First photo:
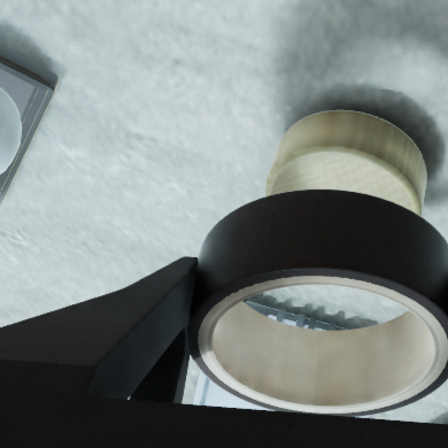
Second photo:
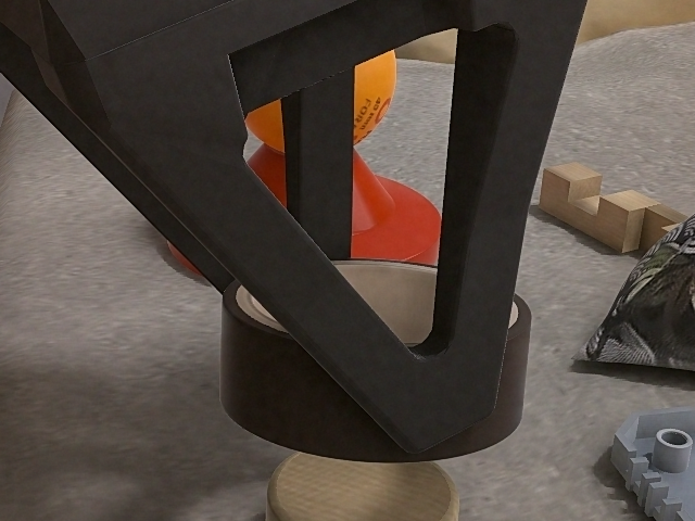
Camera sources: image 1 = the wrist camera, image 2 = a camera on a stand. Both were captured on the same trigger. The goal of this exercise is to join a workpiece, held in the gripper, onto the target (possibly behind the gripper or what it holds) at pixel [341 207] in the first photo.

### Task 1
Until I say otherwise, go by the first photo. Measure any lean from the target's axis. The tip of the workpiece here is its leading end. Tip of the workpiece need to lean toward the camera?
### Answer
No
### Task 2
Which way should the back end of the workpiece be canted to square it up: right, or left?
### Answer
It should be canted left.
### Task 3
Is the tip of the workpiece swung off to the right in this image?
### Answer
No.
